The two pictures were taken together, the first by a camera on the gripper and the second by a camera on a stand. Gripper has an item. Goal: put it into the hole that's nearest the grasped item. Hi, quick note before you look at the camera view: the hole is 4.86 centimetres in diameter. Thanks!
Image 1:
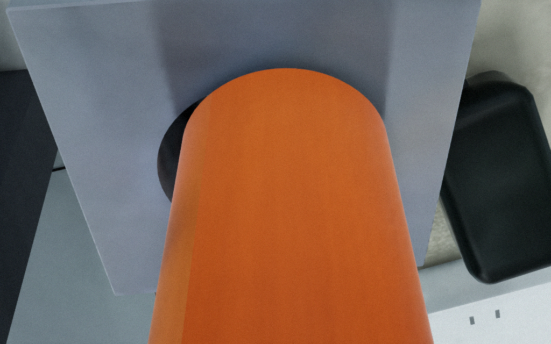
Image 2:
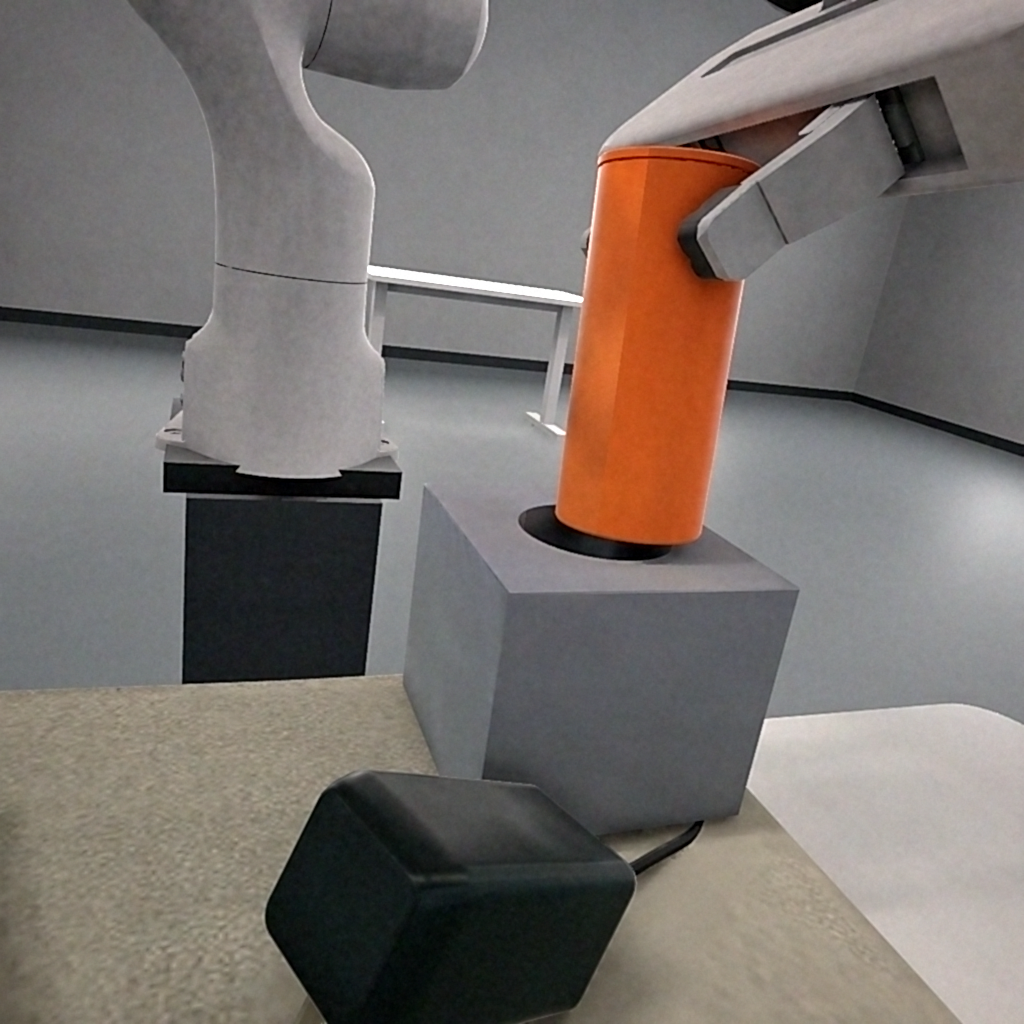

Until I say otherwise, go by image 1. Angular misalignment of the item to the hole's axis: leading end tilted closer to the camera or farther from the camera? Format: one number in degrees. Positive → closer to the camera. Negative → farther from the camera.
0
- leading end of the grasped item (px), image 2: (627, 523)
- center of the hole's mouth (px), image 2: (595, 531)
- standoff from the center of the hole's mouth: 0.46 cm
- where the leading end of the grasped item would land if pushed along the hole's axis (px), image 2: (624, 537)
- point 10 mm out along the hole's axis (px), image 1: (266, 197)
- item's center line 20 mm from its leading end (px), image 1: (286, 219)
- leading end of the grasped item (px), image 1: (284, 152)

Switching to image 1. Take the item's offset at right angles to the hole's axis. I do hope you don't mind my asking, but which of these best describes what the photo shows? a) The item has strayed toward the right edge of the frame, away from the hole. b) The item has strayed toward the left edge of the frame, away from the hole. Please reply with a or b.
a

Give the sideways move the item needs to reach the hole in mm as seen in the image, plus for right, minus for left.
-5.4 mm

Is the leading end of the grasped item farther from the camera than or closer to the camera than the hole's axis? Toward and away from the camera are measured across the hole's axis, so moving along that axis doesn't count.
closer
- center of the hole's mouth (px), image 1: (263, 167)
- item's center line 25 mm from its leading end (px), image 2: (638, 444)

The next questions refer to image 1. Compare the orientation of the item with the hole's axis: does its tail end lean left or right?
left

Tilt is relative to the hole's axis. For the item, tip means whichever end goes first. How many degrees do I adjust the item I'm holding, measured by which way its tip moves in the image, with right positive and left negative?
-5°
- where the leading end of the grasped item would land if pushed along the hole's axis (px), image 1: (282, 139)
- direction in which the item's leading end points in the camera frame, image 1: [-0.01, -0.68, 0.73]
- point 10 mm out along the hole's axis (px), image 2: (600, 501)
